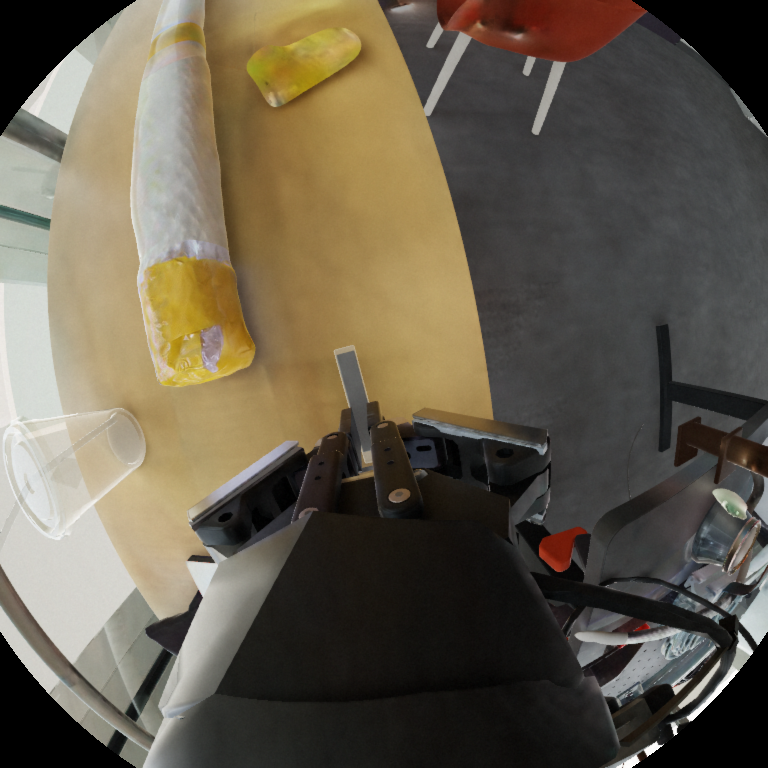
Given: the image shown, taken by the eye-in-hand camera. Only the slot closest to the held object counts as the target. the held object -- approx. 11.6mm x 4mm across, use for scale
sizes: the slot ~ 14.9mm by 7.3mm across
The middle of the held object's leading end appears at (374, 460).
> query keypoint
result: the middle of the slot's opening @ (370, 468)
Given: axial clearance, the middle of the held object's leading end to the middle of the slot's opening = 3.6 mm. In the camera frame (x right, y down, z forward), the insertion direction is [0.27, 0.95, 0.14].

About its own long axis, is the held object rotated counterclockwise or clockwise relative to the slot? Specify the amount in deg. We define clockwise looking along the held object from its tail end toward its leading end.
1° clockwise
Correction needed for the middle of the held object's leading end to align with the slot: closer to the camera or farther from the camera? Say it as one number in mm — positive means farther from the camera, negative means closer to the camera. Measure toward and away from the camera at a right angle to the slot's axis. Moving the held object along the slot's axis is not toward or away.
-0.5
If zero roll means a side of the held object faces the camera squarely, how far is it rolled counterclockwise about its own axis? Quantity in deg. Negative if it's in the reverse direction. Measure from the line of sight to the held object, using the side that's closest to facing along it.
-6
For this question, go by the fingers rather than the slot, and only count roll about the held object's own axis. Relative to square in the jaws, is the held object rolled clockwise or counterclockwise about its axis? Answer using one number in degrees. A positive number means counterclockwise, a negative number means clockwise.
-1
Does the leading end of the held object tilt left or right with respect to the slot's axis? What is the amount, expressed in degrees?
1° left
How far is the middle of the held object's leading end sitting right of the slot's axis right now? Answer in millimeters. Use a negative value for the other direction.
3.8
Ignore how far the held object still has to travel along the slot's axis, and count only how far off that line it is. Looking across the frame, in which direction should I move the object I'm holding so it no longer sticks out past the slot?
To the left.
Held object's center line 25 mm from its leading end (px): (363, 422)
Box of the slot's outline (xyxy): [358, 462, 382, 473]
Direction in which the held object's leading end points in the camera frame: [0.24, 0.96, 0.17]
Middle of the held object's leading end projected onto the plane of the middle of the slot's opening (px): (376, 466)
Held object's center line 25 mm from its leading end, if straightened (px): (362, 421)
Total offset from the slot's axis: 3.8 mm
